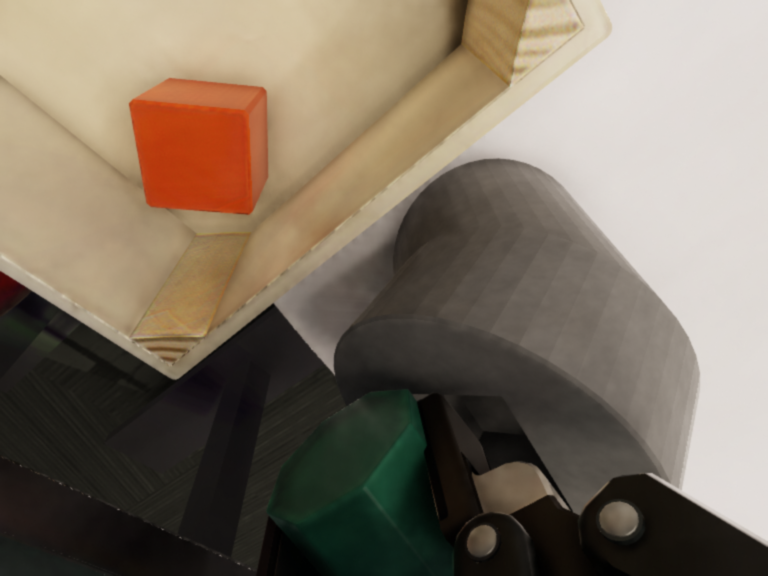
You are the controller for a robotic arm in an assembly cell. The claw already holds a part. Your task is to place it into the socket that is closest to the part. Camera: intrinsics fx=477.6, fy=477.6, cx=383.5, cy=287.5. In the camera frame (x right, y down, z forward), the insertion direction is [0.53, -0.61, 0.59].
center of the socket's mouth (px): (474, 449)
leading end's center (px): (432, 449)
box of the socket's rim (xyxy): [383, 392, 575, 513]
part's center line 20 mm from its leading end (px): (385, 515)
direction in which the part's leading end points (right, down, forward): [0.59, -0.56, 0.57]
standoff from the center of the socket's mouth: 9.0 mm
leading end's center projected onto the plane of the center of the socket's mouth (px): (448, 421)

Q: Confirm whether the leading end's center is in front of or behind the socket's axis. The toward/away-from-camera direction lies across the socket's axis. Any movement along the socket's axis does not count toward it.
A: in front

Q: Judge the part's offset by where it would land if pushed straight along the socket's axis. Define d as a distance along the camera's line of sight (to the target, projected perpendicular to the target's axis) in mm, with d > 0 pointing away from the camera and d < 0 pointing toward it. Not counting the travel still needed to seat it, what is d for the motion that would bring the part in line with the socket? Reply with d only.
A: 5.9

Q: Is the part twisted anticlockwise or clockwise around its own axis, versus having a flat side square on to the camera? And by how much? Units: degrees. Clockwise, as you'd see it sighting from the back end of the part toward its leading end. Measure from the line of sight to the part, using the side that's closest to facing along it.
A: 34° clockwise

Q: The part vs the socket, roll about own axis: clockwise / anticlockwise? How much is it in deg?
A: 7° anticlockwise

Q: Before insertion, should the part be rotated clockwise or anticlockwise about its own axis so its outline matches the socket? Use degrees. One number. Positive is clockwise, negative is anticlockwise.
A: 7
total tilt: 5°
